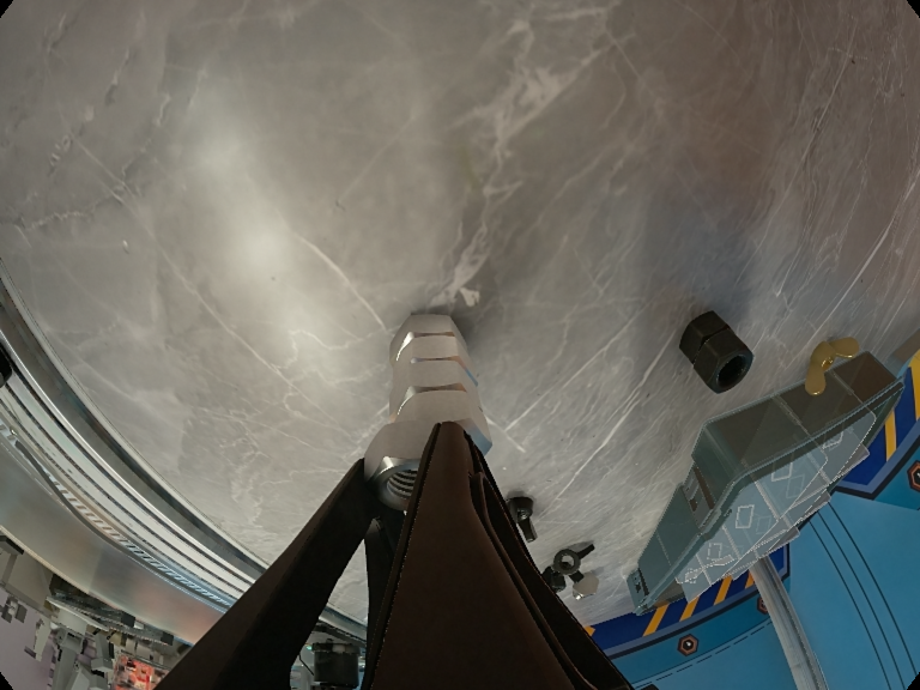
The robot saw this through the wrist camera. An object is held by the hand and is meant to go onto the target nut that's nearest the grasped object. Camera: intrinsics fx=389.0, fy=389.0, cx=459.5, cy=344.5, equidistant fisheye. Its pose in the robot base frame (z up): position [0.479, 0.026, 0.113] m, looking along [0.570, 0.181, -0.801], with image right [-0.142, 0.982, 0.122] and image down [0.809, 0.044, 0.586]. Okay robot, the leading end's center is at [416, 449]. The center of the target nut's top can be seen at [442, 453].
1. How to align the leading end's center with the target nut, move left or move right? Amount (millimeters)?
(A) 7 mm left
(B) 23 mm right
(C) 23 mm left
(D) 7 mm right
D
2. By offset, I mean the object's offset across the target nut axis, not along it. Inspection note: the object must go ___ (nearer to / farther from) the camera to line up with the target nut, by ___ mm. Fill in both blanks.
Farther from, 4 mm
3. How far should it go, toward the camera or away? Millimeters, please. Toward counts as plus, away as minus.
-4 mm
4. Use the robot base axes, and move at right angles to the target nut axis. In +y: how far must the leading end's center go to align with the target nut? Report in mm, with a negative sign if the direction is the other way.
7
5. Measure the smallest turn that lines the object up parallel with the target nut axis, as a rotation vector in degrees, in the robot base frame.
[0, -1, 0]
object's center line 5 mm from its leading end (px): [417, 465]
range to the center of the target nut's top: 10.2 cm
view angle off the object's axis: 52°
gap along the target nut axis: 1 mm
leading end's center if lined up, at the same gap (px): [443, 457]
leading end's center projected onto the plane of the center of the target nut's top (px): [416, 445]
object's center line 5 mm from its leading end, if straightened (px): [417, 465]
